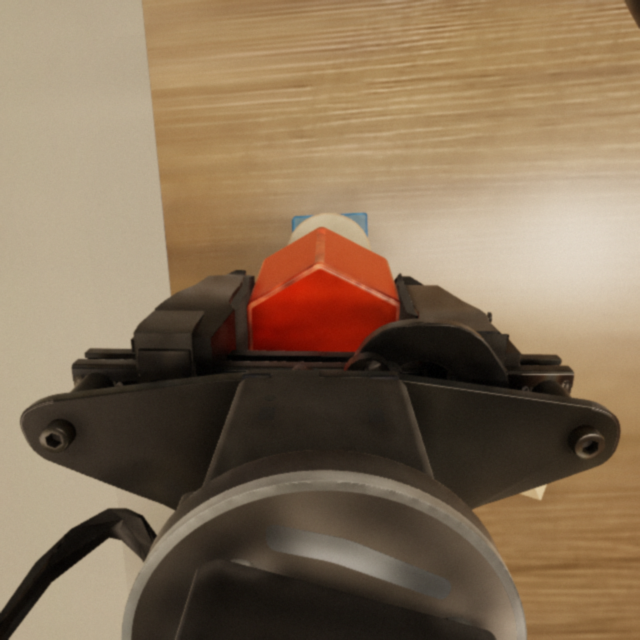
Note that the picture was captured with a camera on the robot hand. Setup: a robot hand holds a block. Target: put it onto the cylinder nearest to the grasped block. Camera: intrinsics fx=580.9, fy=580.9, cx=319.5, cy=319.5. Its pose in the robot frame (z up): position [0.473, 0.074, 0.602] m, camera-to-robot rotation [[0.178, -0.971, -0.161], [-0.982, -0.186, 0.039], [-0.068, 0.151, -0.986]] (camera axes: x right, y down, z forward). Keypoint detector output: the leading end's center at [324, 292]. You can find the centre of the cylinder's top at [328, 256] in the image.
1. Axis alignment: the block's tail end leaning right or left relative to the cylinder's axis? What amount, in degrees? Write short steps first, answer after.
Leading end at [324, 292]
30 mm back along its center line: [322, 330]
If it were straight, that would be at [317, 304]
The difference has a component of 4.7 px right
At about 3.8 px/mm, that's 4.7 / 3.8 = 1.2 mm
Its tail end leans asin(1.2 / 30) = 2° that way, so its leading end points left
Final answer: Right, 2°

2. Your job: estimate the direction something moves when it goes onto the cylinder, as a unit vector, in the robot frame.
[0.00, 0.00, -1.00]

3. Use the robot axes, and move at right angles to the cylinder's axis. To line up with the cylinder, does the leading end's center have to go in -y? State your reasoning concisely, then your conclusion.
Move right ≈ 0.2 mm, along [0.18, -0.98, 0.00]
Move down in the image ≈ -10.4 mm, along [-0.98, -0.18, 0.00]
y: 0.2 × -0.98 + -10.4 × -0.18 = 1.7 mm
Final answer: No

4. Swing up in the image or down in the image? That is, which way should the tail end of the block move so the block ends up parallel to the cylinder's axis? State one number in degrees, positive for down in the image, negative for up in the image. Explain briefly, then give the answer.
Leading end at [324, 292]
30 mm back along its center line: [322, 330]
If it were straight, that would be at [317, 304]
The difference has a component of 25.7 px down in the image
At about 3.77 px/mm, that's 25.7 / 3.77 = 6.8 mm
Its tail end leans asin(6.8 / 30) = 13° that way, so its leading end points up in the image
Final answer: -13

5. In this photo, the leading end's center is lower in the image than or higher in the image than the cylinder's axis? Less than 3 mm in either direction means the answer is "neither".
Lower

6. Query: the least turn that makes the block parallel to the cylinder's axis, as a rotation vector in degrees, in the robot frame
[-5, 12, 0]
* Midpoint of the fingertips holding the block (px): [323, 315]
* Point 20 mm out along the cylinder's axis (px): [324, 259]
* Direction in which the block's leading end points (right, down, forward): [0.03, -0.37, 0.93]

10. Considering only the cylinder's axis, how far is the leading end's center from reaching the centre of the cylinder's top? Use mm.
Unclear when looking along the axis: probably 6 to 27 mm. A look from the side would settle it.
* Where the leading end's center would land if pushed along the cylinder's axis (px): [327, 287]
